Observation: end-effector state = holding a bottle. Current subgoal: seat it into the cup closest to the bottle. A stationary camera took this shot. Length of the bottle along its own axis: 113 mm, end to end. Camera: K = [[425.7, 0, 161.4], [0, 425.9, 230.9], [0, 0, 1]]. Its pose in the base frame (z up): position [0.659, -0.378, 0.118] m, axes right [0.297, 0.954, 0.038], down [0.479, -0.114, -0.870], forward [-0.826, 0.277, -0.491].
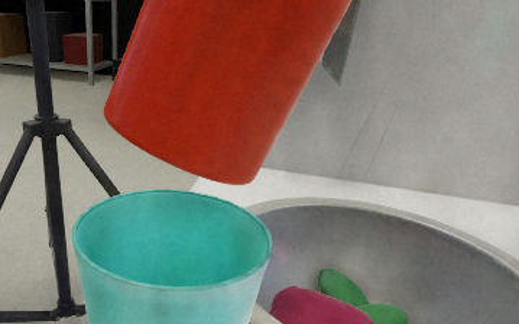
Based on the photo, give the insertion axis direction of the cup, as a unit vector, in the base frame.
[0.00, 0.00, -1.00]
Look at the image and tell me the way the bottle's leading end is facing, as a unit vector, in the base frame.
[-0.06, -0.36, -0.93]
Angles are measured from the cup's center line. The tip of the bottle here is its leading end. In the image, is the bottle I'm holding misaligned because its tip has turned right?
No
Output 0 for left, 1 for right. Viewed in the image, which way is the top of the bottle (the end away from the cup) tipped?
1
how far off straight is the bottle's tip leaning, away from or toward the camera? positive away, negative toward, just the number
-4°
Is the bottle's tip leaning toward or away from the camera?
It's leaning toward the camera.
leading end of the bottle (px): [178, 146]
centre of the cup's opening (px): [172, 229]
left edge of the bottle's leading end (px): [102, 112]
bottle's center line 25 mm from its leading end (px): [231, 31]
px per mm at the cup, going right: 4.1
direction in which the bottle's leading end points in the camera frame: [-0.40, 0.82, 0.41]
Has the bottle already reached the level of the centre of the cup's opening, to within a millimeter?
no
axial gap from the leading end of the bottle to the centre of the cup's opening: 21.1 mm
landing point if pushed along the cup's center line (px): [173, 230]
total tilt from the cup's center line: 22°
